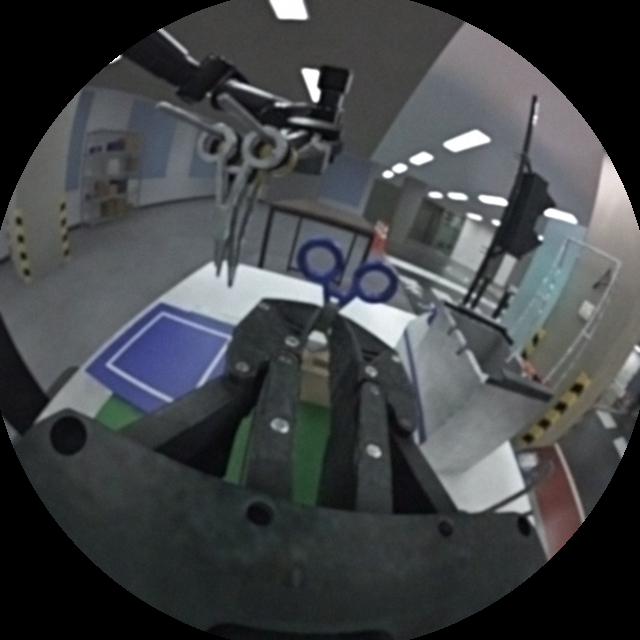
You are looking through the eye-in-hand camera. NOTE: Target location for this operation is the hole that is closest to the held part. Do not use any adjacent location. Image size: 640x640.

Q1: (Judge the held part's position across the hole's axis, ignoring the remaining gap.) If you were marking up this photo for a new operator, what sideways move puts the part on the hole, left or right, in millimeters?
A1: Right, 18.0 mm
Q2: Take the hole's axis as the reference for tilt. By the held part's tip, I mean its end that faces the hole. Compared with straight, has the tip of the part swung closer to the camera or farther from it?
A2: farther
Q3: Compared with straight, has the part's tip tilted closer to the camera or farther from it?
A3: Farther from the camera.
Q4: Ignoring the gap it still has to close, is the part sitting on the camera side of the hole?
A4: No
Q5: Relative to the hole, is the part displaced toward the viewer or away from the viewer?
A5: Away from the viewer
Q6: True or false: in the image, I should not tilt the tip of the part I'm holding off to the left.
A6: True
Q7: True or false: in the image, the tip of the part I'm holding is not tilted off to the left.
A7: False
